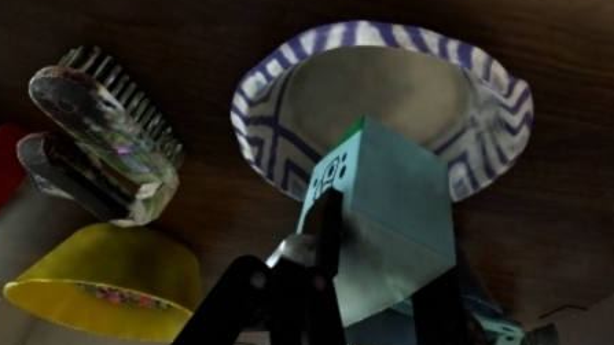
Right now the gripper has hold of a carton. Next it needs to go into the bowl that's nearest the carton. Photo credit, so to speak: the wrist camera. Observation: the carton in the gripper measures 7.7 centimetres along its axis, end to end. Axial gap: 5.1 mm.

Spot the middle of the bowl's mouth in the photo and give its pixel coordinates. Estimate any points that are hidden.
[377, 147]
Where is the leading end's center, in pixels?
[377, 163]
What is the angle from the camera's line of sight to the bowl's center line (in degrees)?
50.4
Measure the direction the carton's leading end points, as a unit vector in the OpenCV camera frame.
[0.16, -0.67, 0.73]
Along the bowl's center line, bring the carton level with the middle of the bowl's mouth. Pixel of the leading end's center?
[377, 155]
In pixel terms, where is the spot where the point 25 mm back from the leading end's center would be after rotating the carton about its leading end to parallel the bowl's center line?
[377, 205]
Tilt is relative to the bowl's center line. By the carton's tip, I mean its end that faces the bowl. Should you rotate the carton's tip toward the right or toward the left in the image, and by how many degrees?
Toward the left, 5.0°
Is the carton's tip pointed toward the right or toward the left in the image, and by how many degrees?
Toward the right, 5.0°
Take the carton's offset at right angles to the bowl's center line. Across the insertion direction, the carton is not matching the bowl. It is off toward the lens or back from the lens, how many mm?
Back from the lens, 6.7 mm.
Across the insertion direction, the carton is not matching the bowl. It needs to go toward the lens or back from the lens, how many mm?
Toward the lens, 6.7 mm.
